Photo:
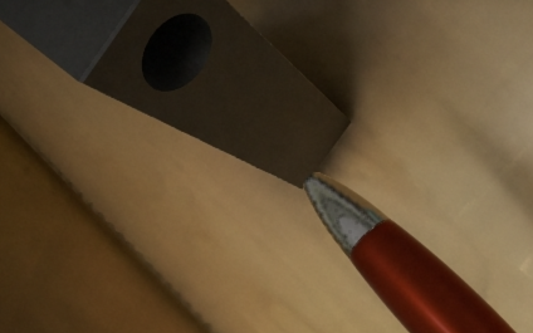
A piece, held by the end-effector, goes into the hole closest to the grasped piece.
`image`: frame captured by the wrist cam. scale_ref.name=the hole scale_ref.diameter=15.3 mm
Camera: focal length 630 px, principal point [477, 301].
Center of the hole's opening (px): [178, 53]
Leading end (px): [310, 178]
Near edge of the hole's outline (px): [153, 33]
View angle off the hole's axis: 54°
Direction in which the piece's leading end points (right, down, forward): [-0.70, -0.71, 0.08]
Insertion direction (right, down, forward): [-0.79, -0.61, 0.08]
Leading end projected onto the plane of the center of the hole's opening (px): [167, 68]
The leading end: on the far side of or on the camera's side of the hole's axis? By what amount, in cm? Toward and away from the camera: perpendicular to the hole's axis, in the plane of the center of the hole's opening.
Far side, 0.02 cm
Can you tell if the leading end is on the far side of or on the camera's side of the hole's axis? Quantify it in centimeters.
Far side, 0.02 cm
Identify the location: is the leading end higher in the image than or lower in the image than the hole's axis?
Lower
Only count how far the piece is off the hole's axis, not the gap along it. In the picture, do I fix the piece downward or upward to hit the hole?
Fix it upward in the picture.
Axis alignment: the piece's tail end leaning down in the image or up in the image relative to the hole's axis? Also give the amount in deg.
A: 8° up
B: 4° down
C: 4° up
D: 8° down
D
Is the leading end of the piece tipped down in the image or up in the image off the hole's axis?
Up
